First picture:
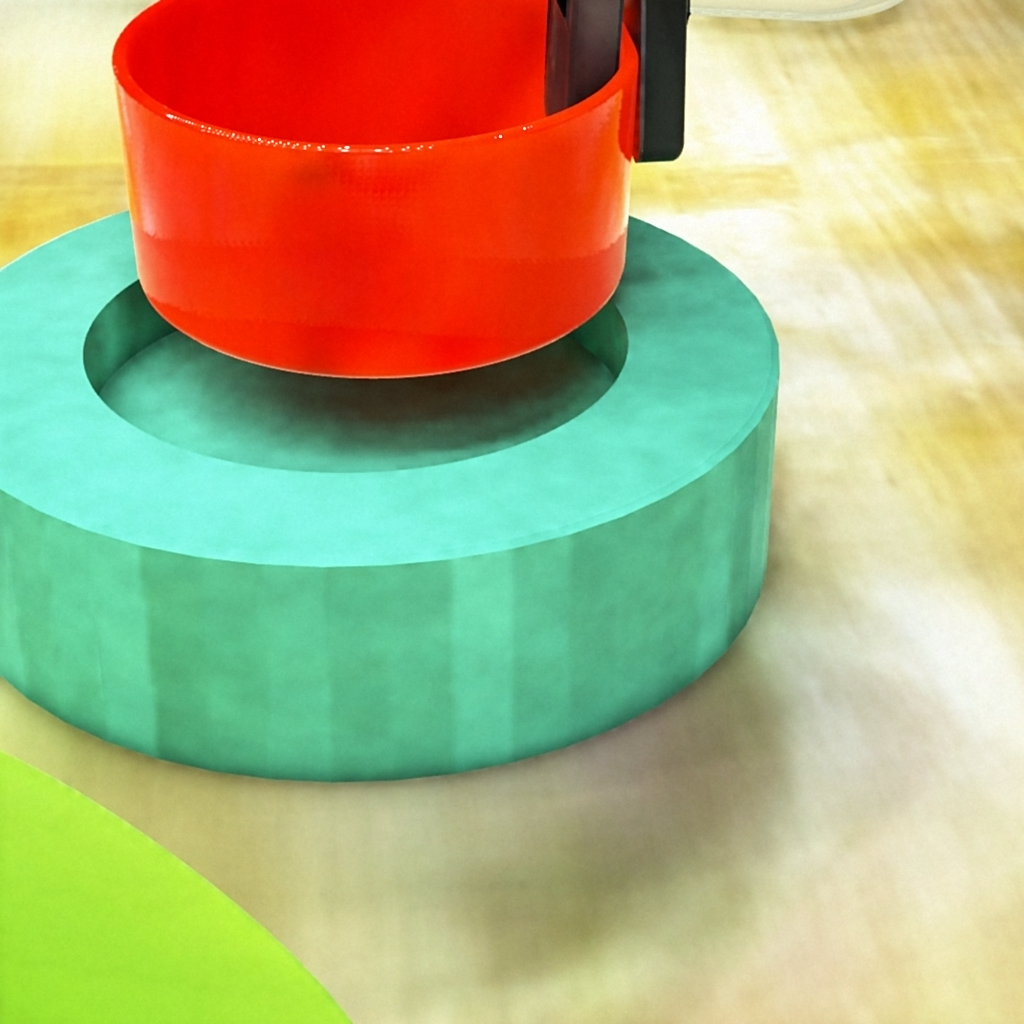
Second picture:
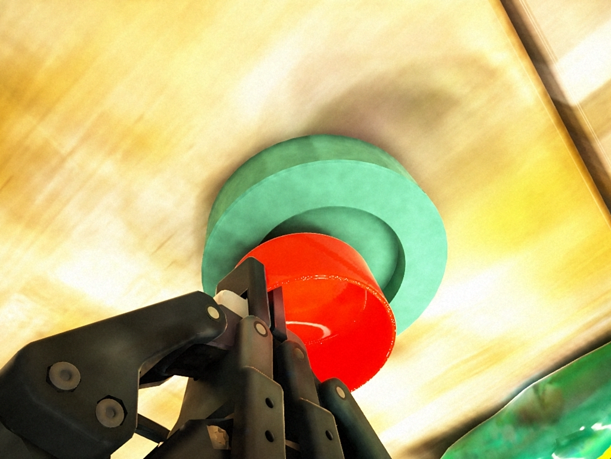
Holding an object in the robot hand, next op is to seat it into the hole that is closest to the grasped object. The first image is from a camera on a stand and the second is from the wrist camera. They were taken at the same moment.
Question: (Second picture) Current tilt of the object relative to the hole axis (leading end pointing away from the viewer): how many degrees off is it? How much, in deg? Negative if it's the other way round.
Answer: 1
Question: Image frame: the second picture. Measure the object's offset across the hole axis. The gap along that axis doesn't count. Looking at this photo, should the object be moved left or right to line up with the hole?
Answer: It should be moved right.
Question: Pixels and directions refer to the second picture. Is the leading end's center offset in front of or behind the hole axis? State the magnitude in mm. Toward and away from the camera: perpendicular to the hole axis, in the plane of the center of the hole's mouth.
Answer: Behind, 3.8 mm
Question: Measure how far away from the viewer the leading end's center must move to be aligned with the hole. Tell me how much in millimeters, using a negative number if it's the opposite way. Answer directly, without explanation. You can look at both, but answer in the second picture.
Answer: -3.8
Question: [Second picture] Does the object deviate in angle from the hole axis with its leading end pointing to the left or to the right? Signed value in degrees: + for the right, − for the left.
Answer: -1
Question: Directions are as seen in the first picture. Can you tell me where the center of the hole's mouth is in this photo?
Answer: [357, 337]
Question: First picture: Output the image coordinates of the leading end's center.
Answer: [382, 265]
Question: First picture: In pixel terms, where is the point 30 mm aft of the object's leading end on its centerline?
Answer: [376, 73]
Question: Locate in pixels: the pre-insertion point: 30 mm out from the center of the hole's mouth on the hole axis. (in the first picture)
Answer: [350, 139]
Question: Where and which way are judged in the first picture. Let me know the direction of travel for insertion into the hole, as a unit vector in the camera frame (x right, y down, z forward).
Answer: [0.00, 0.86, 0.52]
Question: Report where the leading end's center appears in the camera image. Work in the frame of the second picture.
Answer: [299, 295]
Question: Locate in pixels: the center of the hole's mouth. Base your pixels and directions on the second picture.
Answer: [328, 276]
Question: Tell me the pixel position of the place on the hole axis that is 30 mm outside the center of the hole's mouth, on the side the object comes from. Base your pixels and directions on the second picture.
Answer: [340, 319]
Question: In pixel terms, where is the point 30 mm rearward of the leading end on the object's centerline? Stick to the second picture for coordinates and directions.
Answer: [309, 339]
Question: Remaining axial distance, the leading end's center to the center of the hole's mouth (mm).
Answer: 3.8 mm
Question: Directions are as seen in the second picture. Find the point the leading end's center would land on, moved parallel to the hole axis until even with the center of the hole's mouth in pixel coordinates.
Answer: [298, 289]
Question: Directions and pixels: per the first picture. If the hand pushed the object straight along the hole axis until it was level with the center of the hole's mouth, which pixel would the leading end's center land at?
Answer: [383, 289]
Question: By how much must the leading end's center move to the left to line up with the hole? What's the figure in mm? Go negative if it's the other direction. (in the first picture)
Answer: 4.0
